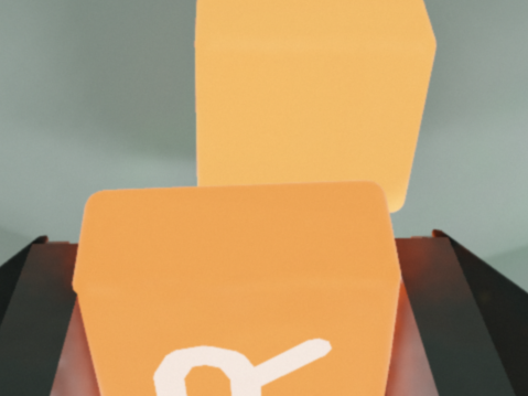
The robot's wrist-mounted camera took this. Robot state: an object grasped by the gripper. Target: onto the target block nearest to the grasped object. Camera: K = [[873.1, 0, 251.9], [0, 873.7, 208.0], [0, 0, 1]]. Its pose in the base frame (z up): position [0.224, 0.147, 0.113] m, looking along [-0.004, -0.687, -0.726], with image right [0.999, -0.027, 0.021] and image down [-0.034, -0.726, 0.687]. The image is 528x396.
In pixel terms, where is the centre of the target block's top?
(309, 136)
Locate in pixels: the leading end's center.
(240, 276)
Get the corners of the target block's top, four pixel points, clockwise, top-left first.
(195, 39), (439, 42), (403, 217), (199, 216)
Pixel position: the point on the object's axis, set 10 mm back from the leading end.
(242, 346)
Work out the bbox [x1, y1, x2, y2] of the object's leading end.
[85, 171, 384, 360]
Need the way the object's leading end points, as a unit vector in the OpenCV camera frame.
[-0.02, -0.70, 0.72]
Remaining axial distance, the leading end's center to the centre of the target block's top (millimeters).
26 mm
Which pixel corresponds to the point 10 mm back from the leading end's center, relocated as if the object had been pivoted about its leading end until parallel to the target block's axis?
(241, 345)
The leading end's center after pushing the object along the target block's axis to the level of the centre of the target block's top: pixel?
(238, 135)
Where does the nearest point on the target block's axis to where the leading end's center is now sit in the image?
(324, 277)
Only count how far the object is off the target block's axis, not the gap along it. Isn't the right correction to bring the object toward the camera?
No
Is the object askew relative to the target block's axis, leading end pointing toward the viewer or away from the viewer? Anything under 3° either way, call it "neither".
neither
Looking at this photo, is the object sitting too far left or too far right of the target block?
It's sitting too far left.
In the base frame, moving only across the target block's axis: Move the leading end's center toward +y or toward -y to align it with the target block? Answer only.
-y
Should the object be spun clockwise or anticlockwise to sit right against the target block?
clockwise
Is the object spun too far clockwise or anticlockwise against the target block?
anticlockwise
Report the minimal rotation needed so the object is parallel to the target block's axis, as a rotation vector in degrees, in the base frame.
[-1, 0, 0]
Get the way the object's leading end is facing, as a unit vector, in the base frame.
[0.00, 0.02, -1.00]
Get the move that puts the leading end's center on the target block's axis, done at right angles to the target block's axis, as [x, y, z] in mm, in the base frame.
[9.7, -0.7, 0.0]
